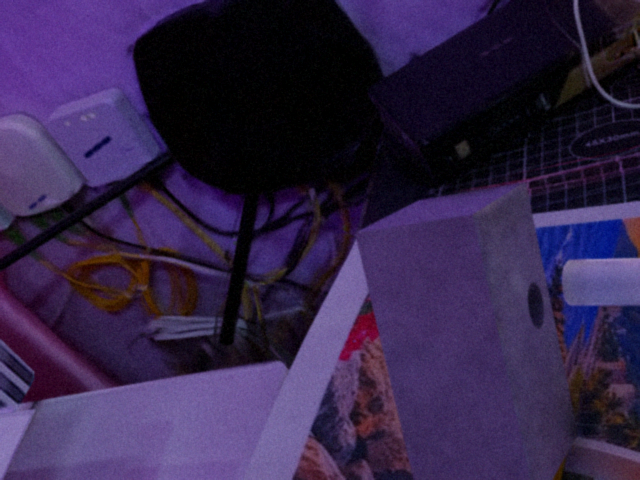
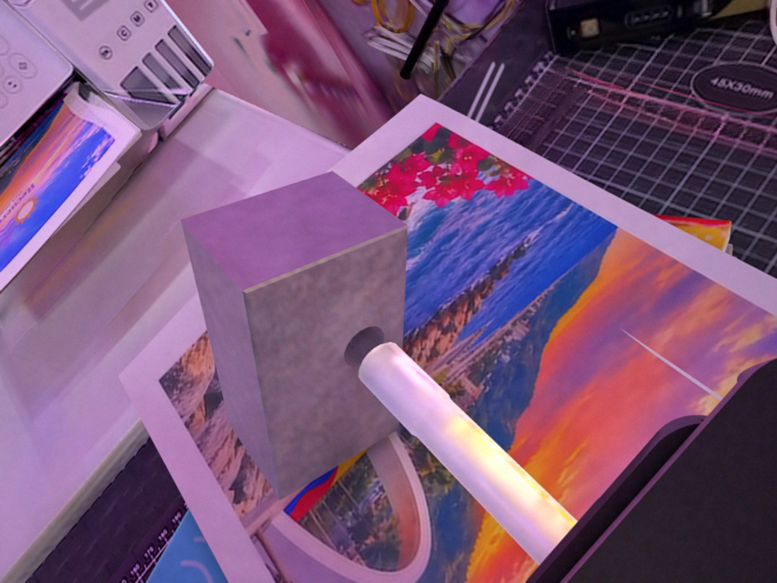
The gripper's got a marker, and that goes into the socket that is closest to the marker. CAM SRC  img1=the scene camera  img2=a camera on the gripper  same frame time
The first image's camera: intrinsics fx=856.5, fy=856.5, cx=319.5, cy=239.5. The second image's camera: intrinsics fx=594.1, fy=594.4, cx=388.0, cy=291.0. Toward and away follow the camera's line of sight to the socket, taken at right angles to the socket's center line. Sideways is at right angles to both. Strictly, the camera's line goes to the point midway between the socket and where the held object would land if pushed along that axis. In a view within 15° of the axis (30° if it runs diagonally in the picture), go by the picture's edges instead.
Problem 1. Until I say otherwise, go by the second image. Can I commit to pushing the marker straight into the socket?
Not yet. Swing the marker's rear end 7° towards the camera, pivoting on its leading end. Move the marker 9.0 mm away from the camera. Then slide it straight in.
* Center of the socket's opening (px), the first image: [536, 305]
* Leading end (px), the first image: [565, 282]
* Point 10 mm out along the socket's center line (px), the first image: [567, 302]
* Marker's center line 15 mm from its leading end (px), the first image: [617, 281]
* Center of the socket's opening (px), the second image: [364, 346]
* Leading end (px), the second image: [375, 359]
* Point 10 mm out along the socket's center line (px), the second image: [384, 366]
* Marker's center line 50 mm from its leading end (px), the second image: [510, 494]
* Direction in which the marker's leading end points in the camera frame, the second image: [-0.64, -0.57, 0.52]
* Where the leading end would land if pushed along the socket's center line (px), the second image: [350, 334]
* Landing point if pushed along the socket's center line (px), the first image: [526, 286]
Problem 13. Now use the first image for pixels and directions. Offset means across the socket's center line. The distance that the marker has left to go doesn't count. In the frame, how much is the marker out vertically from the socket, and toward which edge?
6.1 mm, toward the top edge
